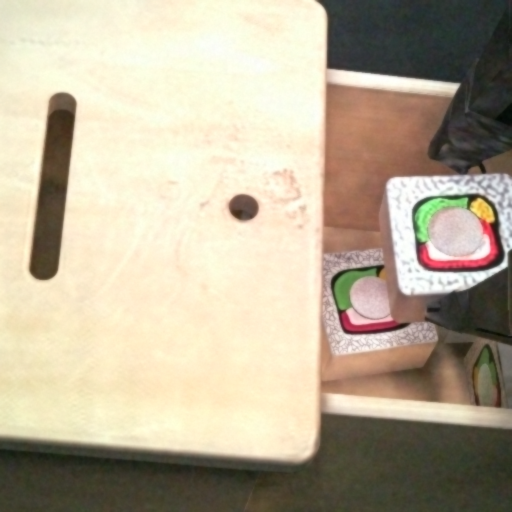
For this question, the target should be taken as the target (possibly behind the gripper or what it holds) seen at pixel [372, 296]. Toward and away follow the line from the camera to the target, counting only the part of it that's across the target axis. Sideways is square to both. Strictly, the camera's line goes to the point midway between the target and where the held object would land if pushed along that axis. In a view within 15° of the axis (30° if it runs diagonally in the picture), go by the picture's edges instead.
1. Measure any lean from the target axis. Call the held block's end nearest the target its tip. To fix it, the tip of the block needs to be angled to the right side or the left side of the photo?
It needs to be angled to the left side.
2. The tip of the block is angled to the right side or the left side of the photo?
It is angled to the right side.
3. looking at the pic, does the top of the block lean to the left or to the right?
left
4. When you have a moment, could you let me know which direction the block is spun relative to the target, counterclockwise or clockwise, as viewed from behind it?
Clockwise
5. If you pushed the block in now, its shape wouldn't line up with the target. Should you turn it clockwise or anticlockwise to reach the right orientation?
Turn it anticlockwise.
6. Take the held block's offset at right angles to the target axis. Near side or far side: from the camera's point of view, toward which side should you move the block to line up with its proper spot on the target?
Far side
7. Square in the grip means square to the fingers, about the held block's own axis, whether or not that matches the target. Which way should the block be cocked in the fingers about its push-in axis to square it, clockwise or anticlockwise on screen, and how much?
clockwise, 6.4°
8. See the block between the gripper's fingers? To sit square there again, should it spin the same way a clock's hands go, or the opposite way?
It should spin the same way as a clock's hands, by 6.4°.
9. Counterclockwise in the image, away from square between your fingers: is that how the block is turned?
Yes
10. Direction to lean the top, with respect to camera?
Away from the camera.
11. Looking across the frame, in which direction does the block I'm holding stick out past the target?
To the right.
